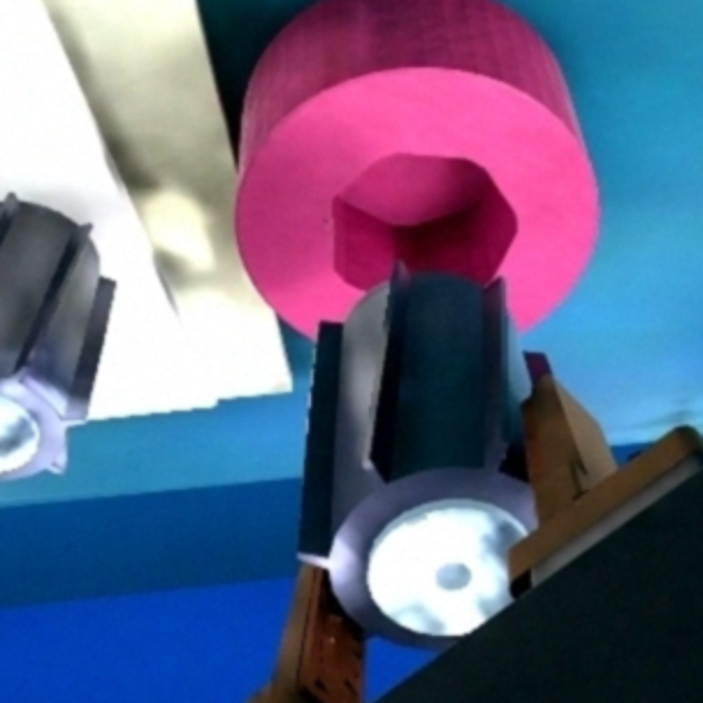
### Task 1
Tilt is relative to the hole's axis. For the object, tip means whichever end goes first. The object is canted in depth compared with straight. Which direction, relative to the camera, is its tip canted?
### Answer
Away from the camera

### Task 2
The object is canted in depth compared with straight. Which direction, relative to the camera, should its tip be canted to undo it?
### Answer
Toward the camera

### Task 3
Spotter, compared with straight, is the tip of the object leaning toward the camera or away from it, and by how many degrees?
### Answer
Away from the camera, 13°

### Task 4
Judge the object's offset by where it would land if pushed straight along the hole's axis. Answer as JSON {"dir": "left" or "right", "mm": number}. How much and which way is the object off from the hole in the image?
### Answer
{"dir": "left", "mm": 1}

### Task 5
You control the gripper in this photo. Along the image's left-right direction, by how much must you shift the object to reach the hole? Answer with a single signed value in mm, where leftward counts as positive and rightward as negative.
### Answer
-1 mm

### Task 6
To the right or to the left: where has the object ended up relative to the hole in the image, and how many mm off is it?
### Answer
To the left, 1 mm

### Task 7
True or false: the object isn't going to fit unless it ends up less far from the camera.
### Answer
False
